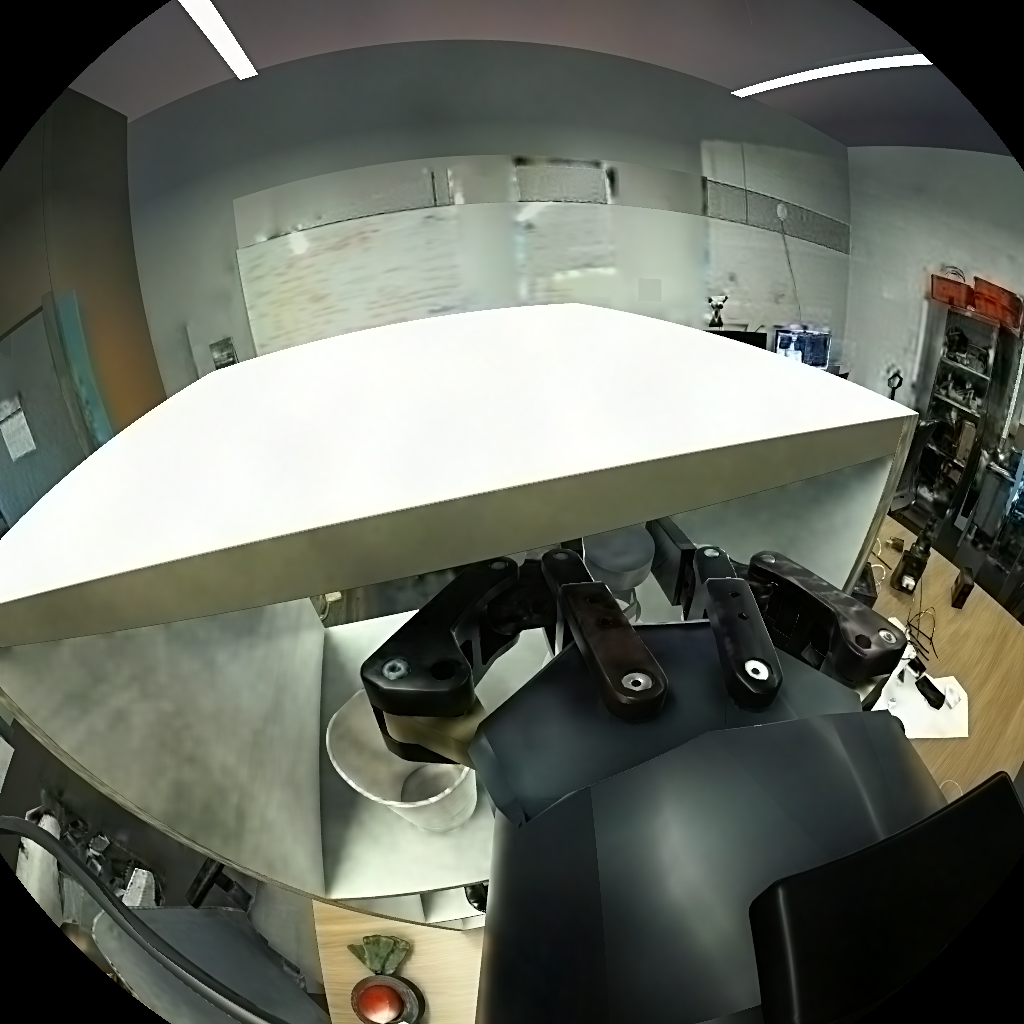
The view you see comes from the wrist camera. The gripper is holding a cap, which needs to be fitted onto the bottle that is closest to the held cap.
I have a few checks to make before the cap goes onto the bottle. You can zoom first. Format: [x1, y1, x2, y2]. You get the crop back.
[540, 500, 720, 680]
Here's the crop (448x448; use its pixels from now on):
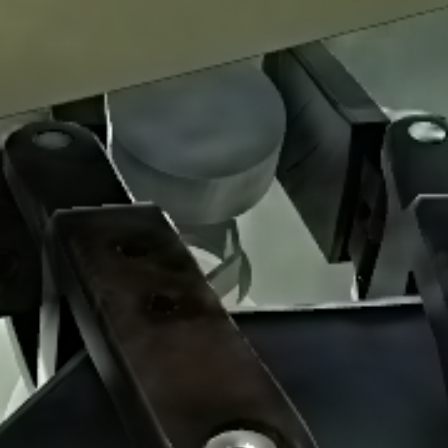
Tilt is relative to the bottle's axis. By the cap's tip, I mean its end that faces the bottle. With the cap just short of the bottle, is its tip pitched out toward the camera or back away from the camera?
Back away from the camera
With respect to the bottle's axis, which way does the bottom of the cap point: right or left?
left
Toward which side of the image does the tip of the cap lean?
Left
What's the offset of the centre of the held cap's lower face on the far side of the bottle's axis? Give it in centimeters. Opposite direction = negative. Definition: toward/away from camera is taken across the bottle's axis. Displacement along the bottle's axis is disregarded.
-0.4
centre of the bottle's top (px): (179, 238)
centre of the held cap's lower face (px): (188, 155)
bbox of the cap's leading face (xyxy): [101, 91, 275, 226]
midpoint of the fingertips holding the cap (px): (178, 80)
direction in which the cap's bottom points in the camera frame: [0.07, 0.73, 0.68]
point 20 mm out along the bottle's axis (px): (188, 149)
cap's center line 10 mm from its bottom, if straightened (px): (193, 104)
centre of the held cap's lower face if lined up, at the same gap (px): (189, 137)
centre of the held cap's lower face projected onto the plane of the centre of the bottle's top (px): (178, 256)
